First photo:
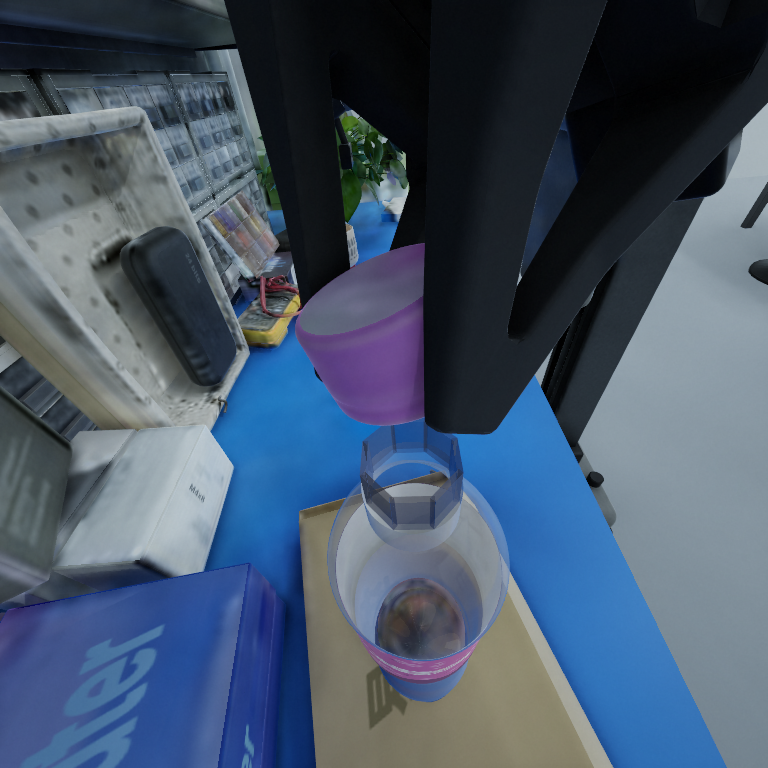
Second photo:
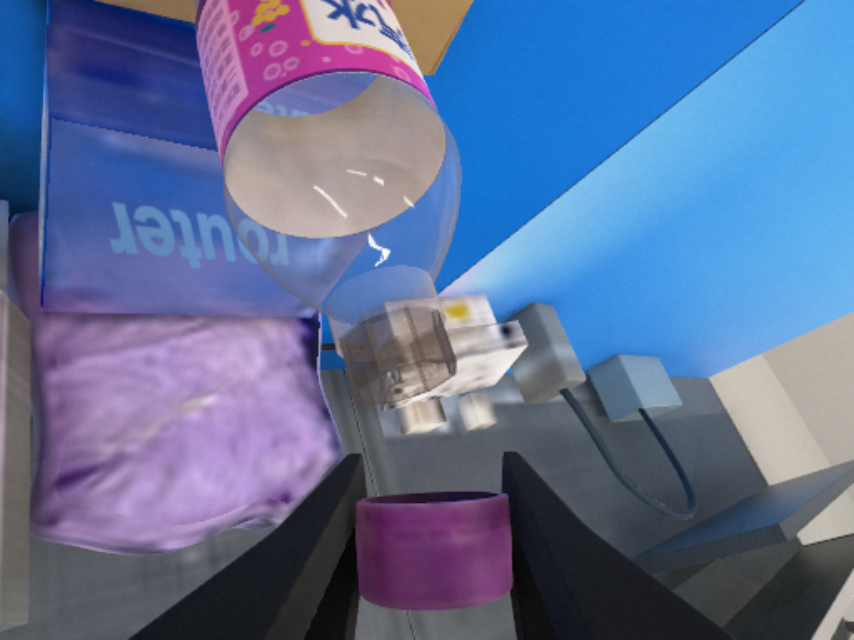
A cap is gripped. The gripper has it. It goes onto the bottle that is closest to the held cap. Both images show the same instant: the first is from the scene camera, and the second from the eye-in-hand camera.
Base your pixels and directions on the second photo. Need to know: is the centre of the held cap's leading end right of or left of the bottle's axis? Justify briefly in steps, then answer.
Leading end at (432, 496), bottle at (406, 383)
Gap along the axis ≈ 24.8 mm
Pushed straight on, it lands at (397, 382)
Its miss has a component of 9.1 px left
Scale that way ≈ 4.59 px/mm
Offset = 9.1 / 4.59 = 2.0 mm
=> Left

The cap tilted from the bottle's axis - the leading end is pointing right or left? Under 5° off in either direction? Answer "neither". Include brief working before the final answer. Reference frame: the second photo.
Leading end at (432, 496)
10 mm back along its center line: (434, 551)
If it were straight, that would be at (448, 549)
The difference has a component of 13.8 px left
At about 5.25 px/mm, that's 13.8 / 5.25 = 2.6 mm
Its tail end leans asin(2.6 / 10) = 15° that way, so its leading end points right
=> Right

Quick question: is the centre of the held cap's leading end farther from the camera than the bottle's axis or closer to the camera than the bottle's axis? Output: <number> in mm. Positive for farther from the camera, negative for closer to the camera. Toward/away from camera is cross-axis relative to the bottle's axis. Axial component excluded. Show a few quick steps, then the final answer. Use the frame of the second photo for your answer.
The second photo: leading end at (432, 496), bottle at (406, 383)
The first photo: leading end at (408, 364), bottle at (410, 455)
Let g be the gap along the axis, d the offset away from the second photo's camera, and s the offset to the right in the second photo
s ≈ -2.0 mm
In the second photo it looks 22.8 mm out along the axis: 0.95 g + 0.31 d = 22.8
In the first photo it looks 16.8 mm out along the axis: 0.57 g - 0.59 d - 0.57 s = 16.8
Solving: g = 24.8 mm, d = -2.6 mm
=> -2.6

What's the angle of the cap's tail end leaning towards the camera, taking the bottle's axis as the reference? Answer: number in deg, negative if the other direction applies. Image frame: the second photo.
-11
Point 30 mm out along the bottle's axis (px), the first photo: (405, 354)
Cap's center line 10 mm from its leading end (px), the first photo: (388, 321)
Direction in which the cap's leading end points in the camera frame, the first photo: [0.39, 0.71, 0.58]
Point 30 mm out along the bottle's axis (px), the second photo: (450, 521)
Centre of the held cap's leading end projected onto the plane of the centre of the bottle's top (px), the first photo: (411, 444)
